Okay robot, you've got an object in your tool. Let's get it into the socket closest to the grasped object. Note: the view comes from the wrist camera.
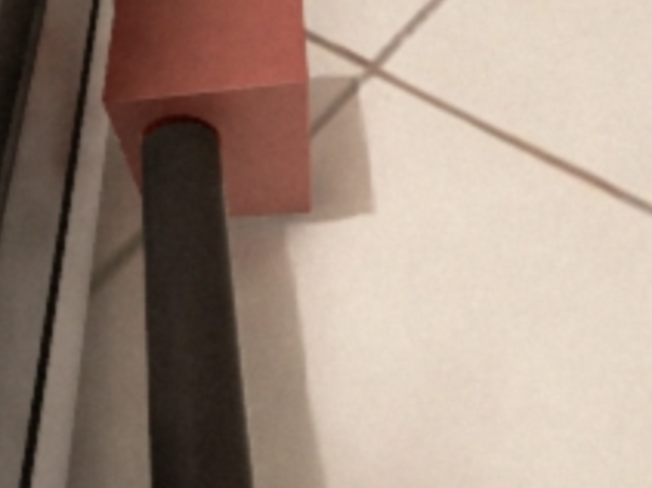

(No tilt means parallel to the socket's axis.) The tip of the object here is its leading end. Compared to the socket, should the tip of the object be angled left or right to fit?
Right.
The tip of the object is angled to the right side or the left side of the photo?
It is angled to the left side.
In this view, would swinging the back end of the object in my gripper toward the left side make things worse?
No
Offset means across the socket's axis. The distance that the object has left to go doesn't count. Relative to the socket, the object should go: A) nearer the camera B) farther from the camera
B
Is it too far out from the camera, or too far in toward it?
Too far in toward the camera, 4.5 mm.
